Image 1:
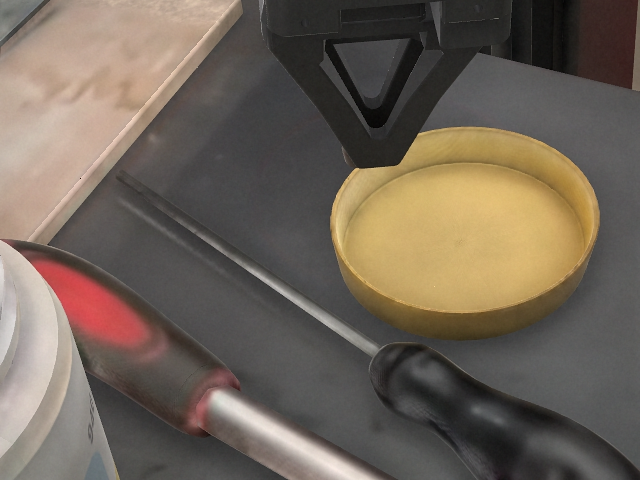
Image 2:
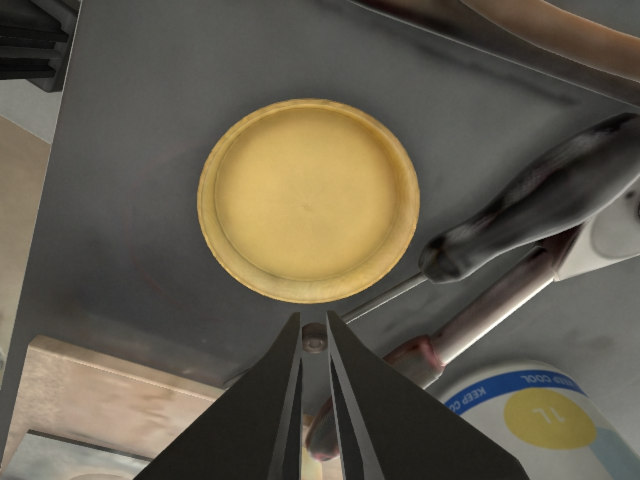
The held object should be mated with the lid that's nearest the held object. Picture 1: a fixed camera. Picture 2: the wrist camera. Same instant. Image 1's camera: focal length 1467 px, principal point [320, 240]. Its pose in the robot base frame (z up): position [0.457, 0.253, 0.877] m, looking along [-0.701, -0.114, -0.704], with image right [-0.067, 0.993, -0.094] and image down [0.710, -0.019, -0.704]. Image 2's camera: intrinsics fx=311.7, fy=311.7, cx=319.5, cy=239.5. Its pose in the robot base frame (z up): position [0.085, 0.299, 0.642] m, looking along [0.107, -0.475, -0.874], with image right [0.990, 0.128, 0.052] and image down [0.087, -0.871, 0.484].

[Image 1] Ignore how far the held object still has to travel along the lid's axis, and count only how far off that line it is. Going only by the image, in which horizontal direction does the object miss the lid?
Leftward
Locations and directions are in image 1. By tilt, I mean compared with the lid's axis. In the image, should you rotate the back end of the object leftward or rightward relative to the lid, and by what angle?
Rightward, 8°
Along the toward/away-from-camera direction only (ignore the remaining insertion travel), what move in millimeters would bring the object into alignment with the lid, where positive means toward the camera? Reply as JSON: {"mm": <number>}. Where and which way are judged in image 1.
{"mm": -2.2}
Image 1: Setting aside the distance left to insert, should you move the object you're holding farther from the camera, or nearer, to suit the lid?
Farther
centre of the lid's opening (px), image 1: [463, 214]
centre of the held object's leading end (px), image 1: [362, 157]
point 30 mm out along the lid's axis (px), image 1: [461, 148]
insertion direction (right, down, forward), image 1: [0.09, 0.70, 0.70]
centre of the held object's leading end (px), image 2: [314, 331]
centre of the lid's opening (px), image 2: [310, 219]
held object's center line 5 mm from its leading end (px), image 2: [315, 342]
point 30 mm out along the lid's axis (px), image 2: [312, 257]
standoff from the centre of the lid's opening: 31.3 mm
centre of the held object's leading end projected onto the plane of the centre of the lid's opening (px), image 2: [312, 281]
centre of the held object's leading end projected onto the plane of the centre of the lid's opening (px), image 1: [369, 224]
